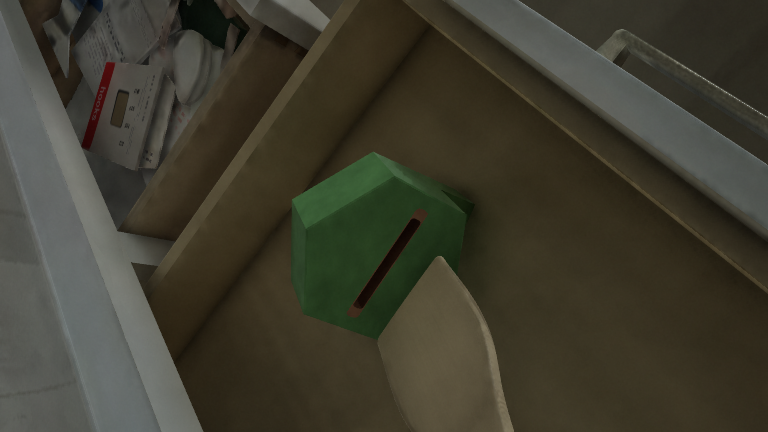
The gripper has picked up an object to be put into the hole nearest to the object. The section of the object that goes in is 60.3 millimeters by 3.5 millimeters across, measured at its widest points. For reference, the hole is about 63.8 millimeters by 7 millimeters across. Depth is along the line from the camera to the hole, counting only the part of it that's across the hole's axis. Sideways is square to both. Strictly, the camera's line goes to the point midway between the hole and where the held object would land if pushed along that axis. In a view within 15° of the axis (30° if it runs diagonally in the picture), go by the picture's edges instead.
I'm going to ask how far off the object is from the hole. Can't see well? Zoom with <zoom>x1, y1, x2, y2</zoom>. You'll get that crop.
<zoom>230, 52, 610, 432</zoom>
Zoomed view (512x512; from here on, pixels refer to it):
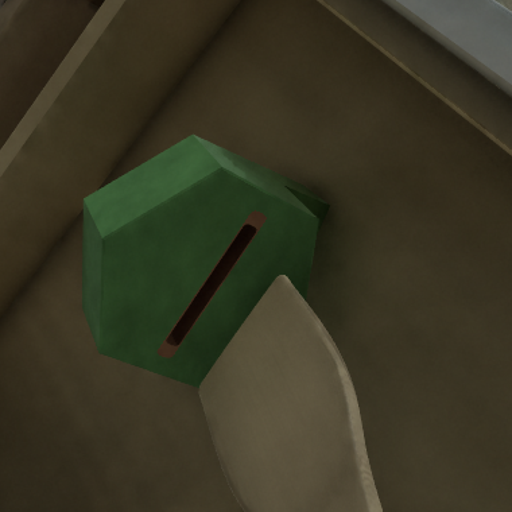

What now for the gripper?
Swing the object's rear end 4 degrees to the right and 7 degrees away from the viewer, pivoting on its leading end. Shift the object 3.3 mm toward the viewer. Then guide it straight in.
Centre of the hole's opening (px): (210, 286)
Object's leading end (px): (239, 331)
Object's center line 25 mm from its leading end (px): (257, 365)
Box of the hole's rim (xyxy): [164, 222, 258, 347]
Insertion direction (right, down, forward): [-0.33, -0.44, 0.83]
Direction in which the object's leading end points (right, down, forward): [-0.22, -0.38, 0.90]
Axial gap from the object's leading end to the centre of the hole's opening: 30.4 mm
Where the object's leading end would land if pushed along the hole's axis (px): (213, 291)
